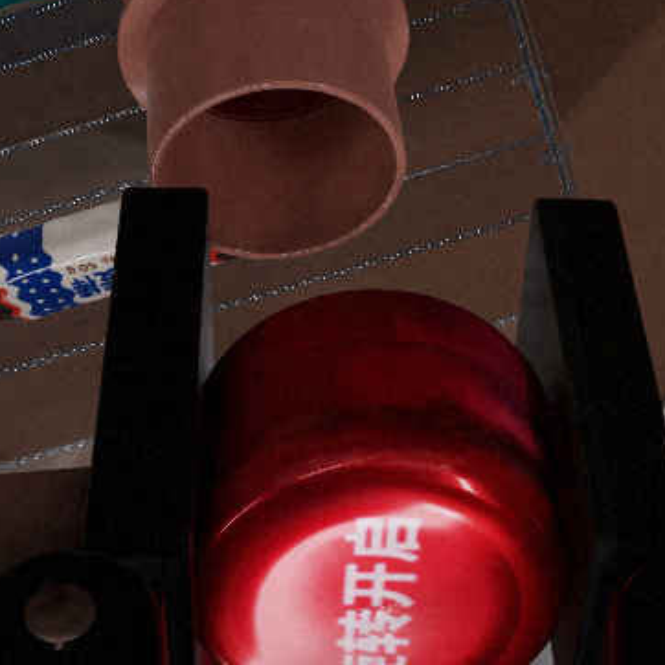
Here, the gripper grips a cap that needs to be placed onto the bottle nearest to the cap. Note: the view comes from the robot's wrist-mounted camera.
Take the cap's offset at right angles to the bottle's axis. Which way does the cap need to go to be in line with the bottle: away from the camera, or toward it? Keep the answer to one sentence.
It needs to go away from the camera.
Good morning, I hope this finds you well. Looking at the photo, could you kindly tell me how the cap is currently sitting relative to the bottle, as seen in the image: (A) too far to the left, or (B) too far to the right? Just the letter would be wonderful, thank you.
B
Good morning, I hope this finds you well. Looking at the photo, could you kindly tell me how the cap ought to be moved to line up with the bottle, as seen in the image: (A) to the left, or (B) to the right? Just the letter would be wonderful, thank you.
A
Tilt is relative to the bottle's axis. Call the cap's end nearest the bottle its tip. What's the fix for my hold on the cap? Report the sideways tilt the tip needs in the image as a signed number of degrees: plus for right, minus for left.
-5°
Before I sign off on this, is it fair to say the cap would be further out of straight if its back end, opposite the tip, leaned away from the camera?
No
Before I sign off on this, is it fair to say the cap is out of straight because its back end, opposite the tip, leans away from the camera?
No
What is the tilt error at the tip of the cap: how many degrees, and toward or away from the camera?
15° away from the camera
